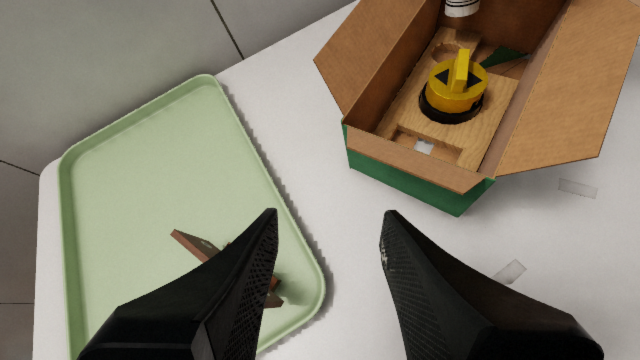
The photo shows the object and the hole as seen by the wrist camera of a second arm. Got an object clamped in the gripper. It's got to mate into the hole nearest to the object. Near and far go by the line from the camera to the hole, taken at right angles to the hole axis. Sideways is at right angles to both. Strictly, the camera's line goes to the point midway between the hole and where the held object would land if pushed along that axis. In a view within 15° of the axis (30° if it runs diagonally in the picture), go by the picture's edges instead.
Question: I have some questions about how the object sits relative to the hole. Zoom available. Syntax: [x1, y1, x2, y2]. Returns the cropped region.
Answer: [400, 0, 500, 100]
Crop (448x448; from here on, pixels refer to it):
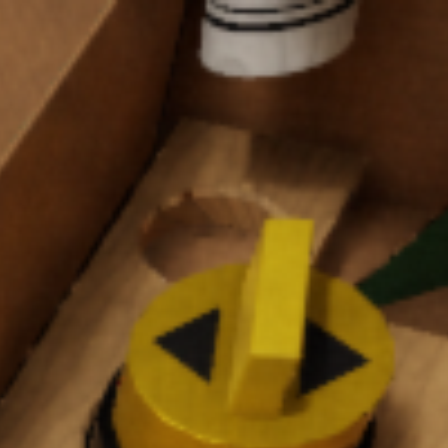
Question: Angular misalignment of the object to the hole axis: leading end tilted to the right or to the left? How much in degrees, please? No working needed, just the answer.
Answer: 9° right
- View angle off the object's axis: 68°
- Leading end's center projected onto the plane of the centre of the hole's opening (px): (231, 190)
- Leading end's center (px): (274, 46)
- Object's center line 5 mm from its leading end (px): (278, 24)
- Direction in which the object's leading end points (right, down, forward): [0.25, 0.61, 0.75]
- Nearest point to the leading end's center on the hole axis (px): (256, 97)
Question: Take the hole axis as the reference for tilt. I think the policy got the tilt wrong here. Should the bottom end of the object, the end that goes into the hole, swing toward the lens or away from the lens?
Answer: away
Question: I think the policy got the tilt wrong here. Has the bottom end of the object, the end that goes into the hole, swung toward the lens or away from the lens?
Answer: toward
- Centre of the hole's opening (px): (214, 238)
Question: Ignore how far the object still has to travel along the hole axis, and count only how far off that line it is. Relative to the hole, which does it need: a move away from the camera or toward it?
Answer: toward
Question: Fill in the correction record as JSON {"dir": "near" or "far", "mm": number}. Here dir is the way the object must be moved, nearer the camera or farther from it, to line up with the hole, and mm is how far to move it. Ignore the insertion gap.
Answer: {"dir": "near", "mm": 18.9}
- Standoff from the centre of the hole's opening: 41.3 mm
